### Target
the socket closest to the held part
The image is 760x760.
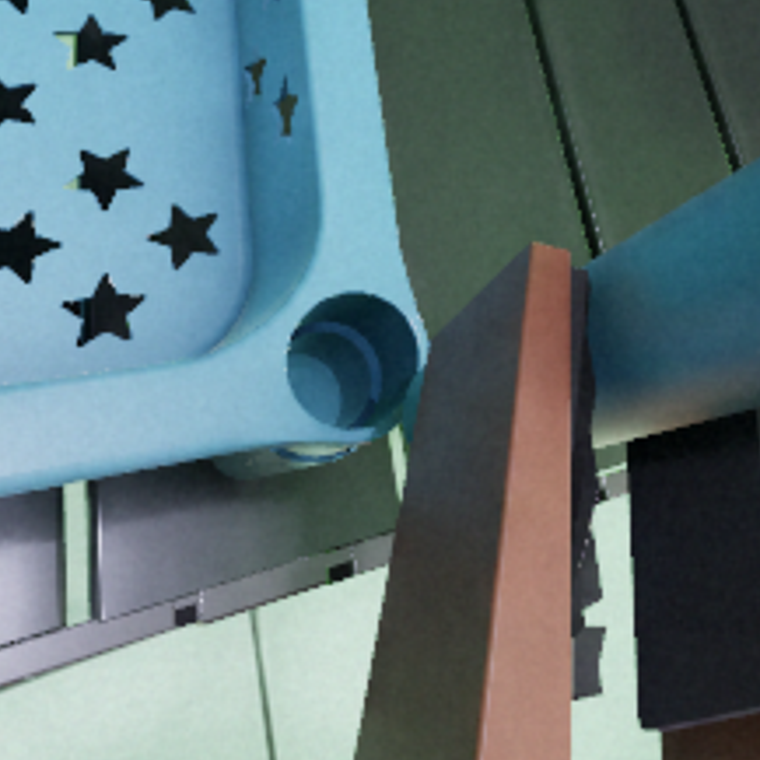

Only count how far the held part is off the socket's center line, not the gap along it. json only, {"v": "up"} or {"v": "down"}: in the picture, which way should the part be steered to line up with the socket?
{"v": "up"}
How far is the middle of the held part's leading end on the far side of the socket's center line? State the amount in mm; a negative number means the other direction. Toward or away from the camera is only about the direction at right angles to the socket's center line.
+8
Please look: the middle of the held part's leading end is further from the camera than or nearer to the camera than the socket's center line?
further
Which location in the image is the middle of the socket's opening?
(355, 357)
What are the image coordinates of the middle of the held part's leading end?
(457, 415)
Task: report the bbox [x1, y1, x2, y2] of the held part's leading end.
[399, 353, 512, 481]
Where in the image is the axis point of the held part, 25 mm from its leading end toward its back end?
(537, 381)
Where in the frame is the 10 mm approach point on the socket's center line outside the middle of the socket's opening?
(377, 341)
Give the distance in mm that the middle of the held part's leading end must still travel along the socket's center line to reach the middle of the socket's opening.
5 mm
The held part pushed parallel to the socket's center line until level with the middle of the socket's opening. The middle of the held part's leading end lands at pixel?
(445, 421)
